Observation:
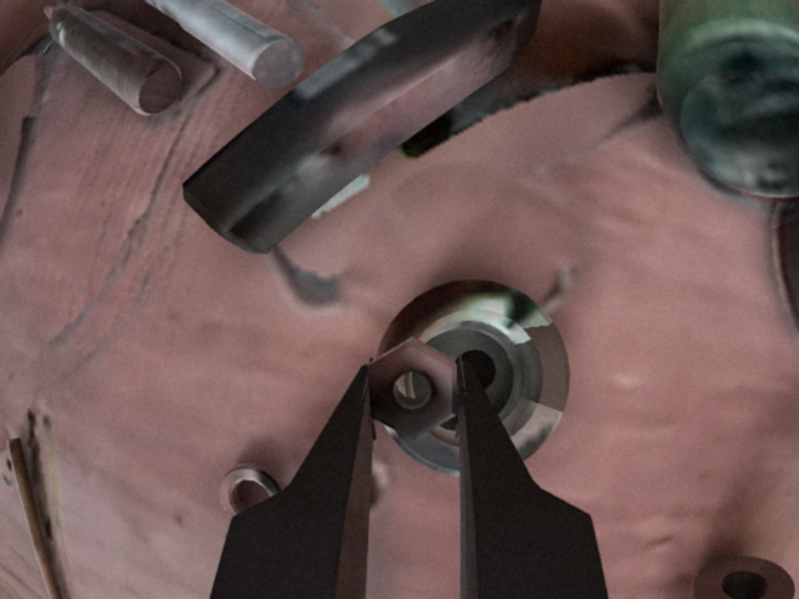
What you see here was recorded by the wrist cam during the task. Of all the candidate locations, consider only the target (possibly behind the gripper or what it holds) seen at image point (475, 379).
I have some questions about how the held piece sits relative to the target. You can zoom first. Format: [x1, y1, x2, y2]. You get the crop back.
[190, 110, 640, 560]
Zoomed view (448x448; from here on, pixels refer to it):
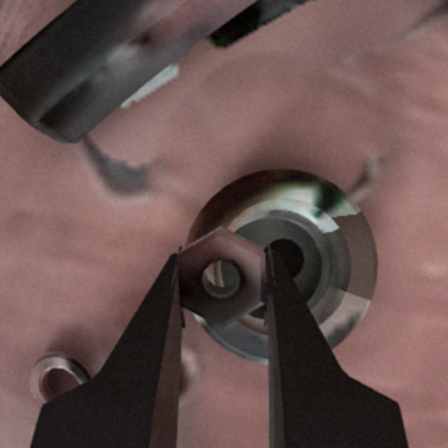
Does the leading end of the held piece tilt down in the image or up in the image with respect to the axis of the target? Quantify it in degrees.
up, 7 degrees
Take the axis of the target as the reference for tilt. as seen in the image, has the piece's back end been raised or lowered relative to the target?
it's been lowered.
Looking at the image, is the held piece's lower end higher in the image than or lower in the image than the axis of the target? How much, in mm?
0 mm
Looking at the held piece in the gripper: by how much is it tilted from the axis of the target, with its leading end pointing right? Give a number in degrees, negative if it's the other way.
0
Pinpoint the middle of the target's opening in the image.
(284, 268)
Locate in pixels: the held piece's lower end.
(222, 269)
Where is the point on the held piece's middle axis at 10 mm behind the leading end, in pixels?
(221, 280)
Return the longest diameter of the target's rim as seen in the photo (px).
136 px
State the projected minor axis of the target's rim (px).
132 px
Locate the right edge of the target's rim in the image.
(350, 266)
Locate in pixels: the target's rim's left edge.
(215, 268)
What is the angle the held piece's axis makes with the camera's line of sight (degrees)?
10 degrees
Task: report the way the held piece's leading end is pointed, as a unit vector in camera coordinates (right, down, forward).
[0.06, 0.03, 1.00]
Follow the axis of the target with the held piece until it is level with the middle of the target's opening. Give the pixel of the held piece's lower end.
(223, 269)
